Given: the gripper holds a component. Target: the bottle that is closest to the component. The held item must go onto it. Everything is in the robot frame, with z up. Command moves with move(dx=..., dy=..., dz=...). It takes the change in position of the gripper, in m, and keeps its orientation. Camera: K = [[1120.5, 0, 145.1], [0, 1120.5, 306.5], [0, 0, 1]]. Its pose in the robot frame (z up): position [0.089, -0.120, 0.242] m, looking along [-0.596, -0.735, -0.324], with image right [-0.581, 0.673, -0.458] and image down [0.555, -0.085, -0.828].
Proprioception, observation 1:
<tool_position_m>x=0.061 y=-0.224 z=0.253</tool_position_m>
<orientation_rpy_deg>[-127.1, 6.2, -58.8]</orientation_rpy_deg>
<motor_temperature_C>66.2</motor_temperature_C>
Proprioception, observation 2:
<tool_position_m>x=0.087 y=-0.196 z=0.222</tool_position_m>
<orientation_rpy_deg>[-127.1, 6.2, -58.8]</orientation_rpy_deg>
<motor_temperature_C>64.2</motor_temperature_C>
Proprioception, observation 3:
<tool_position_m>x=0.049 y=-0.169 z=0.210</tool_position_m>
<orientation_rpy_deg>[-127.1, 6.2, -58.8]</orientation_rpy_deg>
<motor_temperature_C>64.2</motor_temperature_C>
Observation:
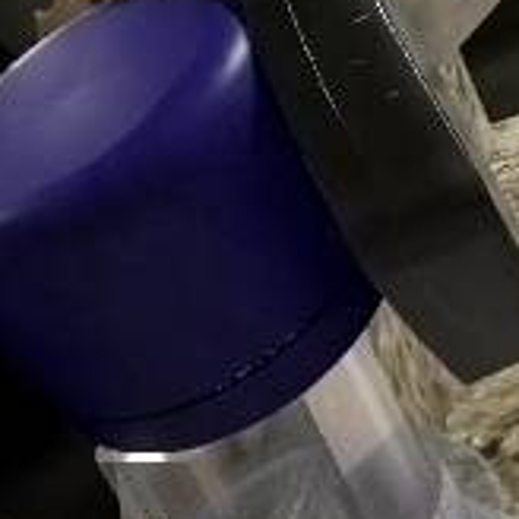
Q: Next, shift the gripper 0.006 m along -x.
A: move(dx=-0.006, dy=0.000, dz=0.000)

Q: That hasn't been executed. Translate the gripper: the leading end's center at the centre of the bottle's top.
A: move(dx=0.001, dy=-0.003, dz=-0.006)
